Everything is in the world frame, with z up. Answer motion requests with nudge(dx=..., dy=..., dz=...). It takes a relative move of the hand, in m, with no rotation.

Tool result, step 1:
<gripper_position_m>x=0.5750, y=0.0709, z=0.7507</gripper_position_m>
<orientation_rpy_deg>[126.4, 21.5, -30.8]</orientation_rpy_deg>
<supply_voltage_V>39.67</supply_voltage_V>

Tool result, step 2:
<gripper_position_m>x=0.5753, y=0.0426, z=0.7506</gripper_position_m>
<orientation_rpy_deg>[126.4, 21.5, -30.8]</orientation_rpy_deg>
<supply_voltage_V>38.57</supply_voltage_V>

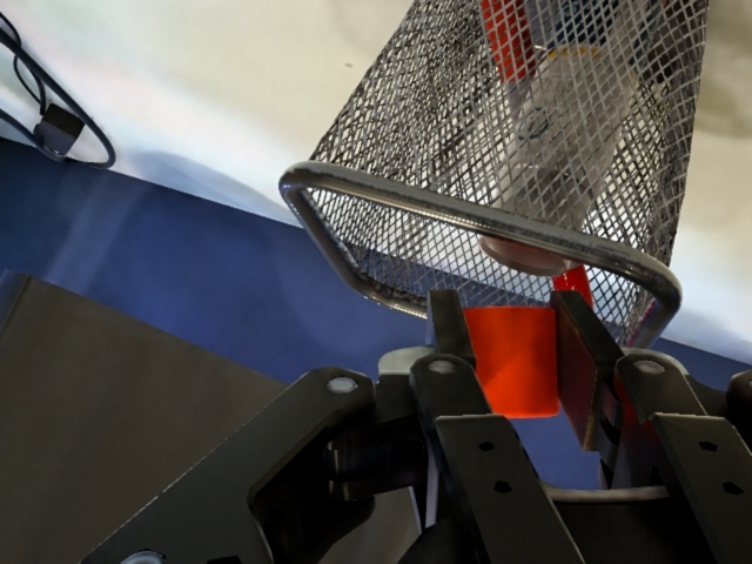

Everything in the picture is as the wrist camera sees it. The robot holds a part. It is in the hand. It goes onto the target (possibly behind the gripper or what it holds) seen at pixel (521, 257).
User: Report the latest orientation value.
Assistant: [126.4, 21.5, -30.8]
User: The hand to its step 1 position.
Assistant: nudge(dx=-0.0003, dy=0.0283, dz=0.0001)
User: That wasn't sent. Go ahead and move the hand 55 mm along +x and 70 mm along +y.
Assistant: nudge(dx=0.0550, dy=0.0700, dz=0.0000)
